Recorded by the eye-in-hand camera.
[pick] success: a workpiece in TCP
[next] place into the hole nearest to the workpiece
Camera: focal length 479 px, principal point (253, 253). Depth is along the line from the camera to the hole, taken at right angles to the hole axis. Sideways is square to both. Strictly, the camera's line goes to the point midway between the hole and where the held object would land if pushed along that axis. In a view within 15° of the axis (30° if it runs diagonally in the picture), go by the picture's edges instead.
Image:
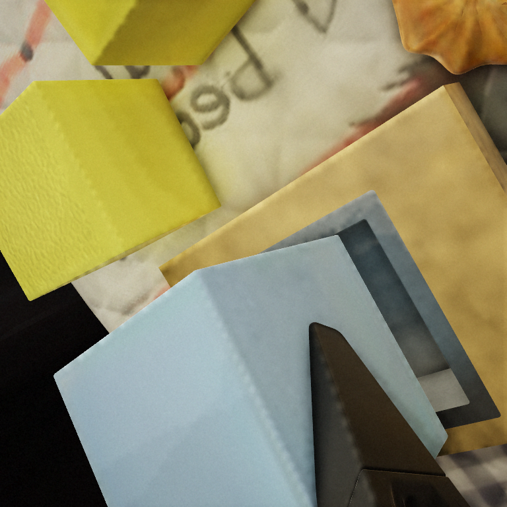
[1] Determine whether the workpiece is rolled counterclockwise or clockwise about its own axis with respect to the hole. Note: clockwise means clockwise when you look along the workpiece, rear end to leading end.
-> counterclockwise

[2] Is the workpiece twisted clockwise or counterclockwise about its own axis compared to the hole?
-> counterclockwise

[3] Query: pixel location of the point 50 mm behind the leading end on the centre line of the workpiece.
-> (202, 440)

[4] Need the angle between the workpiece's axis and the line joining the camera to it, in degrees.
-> 36°

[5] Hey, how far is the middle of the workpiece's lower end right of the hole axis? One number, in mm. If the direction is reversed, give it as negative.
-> -1.2

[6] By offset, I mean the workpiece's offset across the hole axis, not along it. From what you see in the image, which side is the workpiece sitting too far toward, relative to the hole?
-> The left

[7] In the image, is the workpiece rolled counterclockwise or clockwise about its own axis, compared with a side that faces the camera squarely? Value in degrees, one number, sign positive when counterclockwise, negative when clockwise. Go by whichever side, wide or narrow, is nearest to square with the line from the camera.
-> -7

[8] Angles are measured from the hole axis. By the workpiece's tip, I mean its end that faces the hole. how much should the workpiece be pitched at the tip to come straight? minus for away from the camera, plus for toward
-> +5°

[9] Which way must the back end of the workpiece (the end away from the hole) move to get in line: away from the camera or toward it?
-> Away from the camera

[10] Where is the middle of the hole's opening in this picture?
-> (331, 344)

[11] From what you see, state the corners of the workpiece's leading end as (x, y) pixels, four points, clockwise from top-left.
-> (205, 319), (338, 233), (453, 435), (286, 484)

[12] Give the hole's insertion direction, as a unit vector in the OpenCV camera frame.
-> [0.45, -0.32, 0.83]

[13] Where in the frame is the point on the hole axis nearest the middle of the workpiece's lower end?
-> (321, 359)

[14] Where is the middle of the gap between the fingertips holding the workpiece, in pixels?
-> (236, 372)

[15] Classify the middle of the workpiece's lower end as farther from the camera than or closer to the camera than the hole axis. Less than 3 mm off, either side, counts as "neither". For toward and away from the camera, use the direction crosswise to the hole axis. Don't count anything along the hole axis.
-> farther

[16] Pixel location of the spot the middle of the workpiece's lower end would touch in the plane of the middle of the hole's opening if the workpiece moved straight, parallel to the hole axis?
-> (320, 353)

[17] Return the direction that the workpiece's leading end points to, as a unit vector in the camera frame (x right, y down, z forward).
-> [0.58, -0.13, 0.80]

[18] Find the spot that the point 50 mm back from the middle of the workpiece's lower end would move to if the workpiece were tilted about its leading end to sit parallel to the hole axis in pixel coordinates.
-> (230, 485)

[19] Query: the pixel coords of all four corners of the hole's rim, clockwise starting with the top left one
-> (214, 297), (364, 218), (473, 402), (304, 444)

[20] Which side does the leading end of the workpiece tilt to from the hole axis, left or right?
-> right

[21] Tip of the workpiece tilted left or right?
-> Right

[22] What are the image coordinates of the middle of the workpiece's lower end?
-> (310, 368)

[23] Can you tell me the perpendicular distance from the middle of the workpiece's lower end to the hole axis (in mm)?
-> 5.2 mm
